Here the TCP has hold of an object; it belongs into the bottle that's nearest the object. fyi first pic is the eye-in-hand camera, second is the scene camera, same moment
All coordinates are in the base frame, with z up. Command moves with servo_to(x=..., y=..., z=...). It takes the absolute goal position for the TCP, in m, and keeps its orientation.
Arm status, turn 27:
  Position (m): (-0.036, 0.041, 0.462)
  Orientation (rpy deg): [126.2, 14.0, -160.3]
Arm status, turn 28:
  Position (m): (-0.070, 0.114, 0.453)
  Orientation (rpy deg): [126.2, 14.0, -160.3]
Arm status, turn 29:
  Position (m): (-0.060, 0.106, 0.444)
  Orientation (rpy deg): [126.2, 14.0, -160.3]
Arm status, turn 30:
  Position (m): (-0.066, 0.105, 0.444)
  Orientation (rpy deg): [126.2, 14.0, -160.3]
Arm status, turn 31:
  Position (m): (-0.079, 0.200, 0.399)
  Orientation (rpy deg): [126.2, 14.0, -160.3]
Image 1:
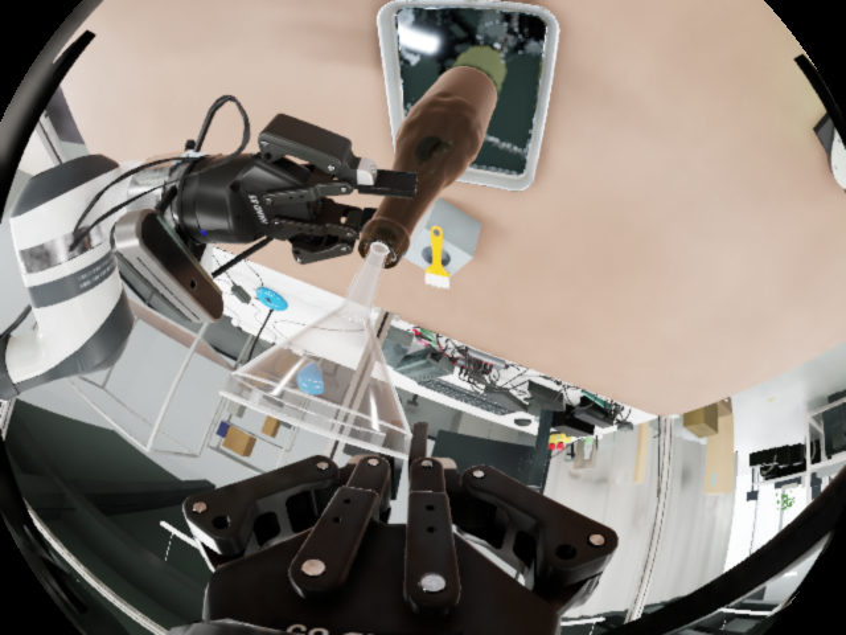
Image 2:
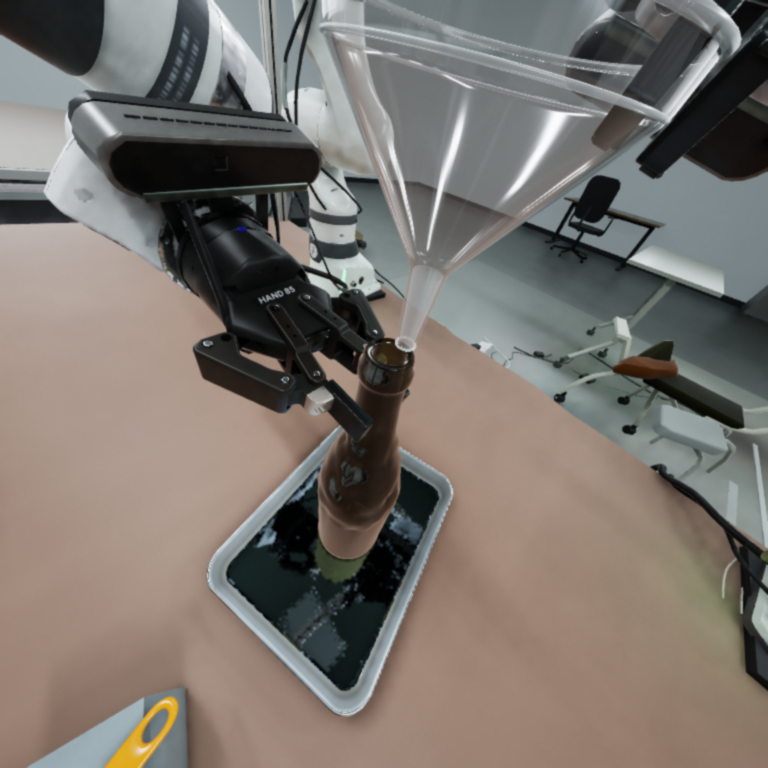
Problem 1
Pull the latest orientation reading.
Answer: [126.2, 14.0, -160.3]
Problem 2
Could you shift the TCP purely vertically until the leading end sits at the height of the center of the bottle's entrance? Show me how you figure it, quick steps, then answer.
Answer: Now at (-0.079, 0.200, 0.399)
Move by (0.000, 0.000, -0.002)
x: -0.079 + 0.000 = -0.079
y: 0.200 + 0.000 = 0.200
z: 0.399 - 0.002 = 0.397
Final answer: servo_to(x=-0.079, y=0.200, z=0.397)
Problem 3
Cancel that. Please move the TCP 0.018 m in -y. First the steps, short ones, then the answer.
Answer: Now at (-0.079, 0.200, 0.399)
Move by (0.000, -0.018, 0.000)
x: -0.079 + 0.000 = -0.079
y: 0.200 - 0.018 = 0.182
z: 0.399 + 0.000 = 0.399
Final answer: servo_to(x=-0.079, y=0.182, z=0.399)
